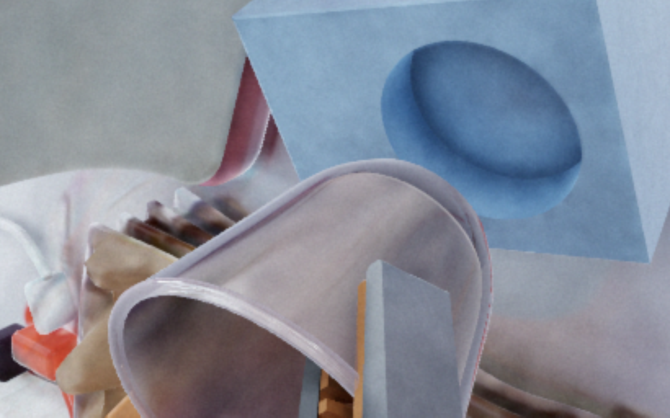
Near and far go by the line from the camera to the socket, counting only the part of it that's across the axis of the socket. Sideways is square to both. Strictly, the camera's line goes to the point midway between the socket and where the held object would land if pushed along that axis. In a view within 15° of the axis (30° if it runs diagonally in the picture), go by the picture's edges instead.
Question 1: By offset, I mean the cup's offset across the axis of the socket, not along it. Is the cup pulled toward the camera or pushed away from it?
pushed
